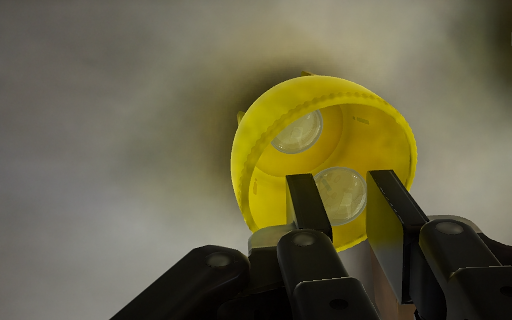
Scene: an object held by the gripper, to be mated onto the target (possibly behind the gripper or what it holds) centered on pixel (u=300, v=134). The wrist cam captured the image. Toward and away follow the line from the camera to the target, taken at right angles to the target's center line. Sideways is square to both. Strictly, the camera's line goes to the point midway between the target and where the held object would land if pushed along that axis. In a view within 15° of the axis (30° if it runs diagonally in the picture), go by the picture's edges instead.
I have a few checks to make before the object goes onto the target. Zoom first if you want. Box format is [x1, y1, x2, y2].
[230, 100, 390, 260]
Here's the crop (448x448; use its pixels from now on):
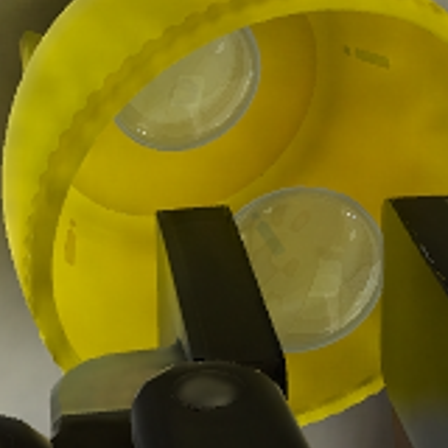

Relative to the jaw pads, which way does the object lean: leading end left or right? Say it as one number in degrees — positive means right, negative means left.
0

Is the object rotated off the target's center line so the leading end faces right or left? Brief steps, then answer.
Leading end at (292, 255)
10 mm back along its center line: (310, 316)
If it were straight, that would be at (331, 310)
The difference has a component of 20.9 px left
At about 10.01 px/mm, that's 20.9 / 10.01 = 2.1 mm
Its back end leans asin(2.1 / 10) = 12° that way, so its leading end points right
Answer: Right

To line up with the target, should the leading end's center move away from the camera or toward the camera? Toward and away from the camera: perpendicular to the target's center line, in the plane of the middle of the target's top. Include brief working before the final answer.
Leading end at (292, 255), target at (197, 95)
Gap along the axis ≈ 31.1 mm
Pushed straight on, it lands at (189, 115)
Its miss has a component of 11.0 px away from the camera
Scale that way ≈ 6.77 px/mm
Offset = 11.0 / 6.77 = 1.6 mm
Answer: Toward

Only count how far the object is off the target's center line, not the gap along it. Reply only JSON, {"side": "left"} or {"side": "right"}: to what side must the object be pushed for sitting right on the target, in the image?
{"side": "right"}

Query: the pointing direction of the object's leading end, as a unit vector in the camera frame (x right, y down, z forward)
[-0.08, -0.56, 0.82]

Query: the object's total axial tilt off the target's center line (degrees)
13 degrees
